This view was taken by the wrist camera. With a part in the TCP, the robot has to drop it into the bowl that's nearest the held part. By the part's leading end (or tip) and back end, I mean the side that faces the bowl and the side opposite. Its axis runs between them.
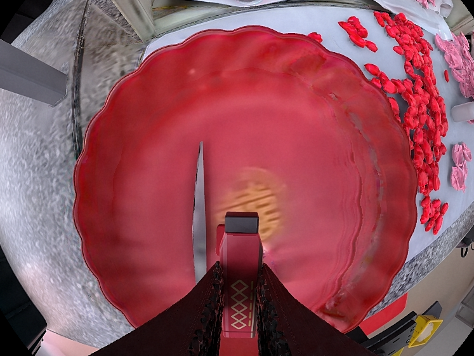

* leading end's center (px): (240, 282)
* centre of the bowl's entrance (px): (254, 236)
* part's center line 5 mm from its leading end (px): (240, 288)
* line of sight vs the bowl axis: 21°
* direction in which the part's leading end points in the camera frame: [0.00, -0.10, 1.00]
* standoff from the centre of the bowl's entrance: 15.4 mm
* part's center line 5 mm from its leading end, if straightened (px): (240, 288)
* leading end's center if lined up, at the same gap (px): (256, 247)
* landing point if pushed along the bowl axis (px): (240, 267)
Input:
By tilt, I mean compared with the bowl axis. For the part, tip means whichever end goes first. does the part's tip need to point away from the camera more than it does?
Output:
yes
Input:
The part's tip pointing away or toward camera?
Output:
toward
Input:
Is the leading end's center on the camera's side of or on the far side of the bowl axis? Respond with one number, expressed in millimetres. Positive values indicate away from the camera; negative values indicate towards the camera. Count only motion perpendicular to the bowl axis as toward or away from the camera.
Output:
18.7
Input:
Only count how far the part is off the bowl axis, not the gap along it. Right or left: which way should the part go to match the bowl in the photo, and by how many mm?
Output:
Right, 9.4 mm
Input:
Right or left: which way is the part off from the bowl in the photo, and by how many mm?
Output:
Left, 9.4 mm
